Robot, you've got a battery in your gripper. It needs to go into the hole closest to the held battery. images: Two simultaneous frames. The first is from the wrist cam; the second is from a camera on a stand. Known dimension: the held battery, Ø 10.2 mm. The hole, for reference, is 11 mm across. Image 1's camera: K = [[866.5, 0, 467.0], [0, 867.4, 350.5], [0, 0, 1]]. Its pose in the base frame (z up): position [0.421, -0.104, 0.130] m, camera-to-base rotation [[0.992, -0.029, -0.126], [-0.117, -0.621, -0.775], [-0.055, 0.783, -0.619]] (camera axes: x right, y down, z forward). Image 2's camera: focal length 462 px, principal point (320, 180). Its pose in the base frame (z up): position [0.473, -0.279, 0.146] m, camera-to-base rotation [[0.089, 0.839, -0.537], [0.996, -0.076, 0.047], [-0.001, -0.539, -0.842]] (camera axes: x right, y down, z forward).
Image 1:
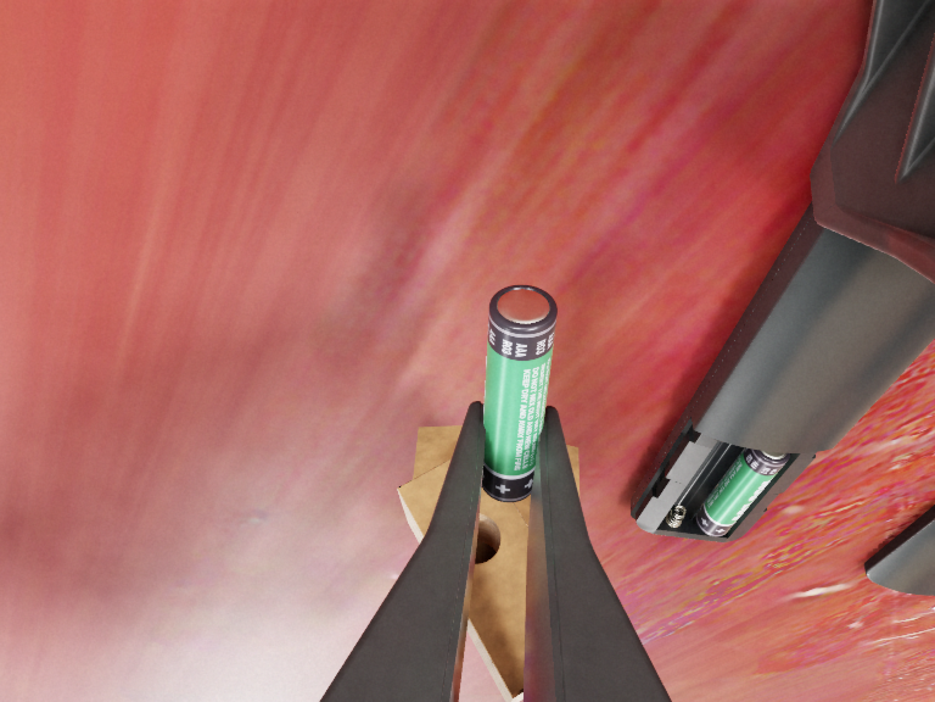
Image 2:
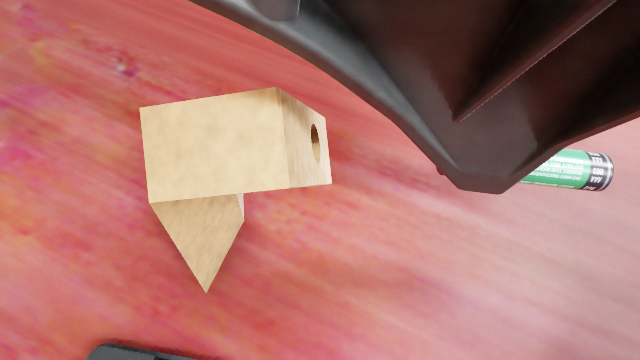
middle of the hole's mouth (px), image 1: (475, 538)
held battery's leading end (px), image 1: (507, 485)
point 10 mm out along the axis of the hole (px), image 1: (474, 526)
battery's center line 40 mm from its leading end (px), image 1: (521, 326)
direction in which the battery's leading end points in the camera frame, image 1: [-0.02, 0.71, 0.70]
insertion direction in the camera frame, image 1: [0.02, 0.43, 0.90]
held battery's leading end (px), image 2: (437, 154)
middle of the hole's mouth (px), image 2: (315, 143)
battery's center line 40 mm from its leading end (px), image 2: (586, 170)
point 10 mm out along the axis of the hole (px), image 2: (352, 139)
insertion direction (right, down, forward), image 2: [-0.97, 0.11, 0.20]
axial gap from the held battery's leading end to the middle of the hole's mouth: 31 mm
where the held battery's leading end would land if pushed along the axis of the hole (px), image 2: (317, 168)
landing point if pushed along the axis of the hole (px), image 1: (504, 526)
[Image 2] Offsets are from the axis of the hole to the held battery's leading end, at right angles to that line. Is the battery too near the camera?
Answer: Yes
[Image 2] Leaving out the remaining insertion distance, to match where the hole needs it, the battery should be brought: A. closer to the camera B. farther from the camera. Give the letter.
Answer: B
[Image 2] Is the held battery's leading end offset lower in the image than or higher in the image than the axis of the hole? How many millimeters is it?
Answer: lower, 7 mm
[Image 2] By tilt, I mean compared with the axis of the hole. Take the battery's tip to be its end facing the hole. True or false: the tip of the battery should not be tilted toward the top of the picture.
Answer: True
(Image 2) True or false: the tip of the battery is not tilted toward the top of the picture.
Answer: False
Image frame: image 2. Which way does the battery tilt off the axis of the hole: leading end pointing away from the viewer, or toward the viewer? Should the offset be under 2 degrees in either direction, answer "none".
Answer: toward
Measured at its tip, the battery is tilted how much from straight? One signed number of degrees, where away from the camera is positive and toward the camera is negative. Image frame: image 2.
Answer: -15.5°
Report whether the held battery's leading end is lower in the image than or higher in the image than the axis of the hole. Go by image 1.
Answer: higher
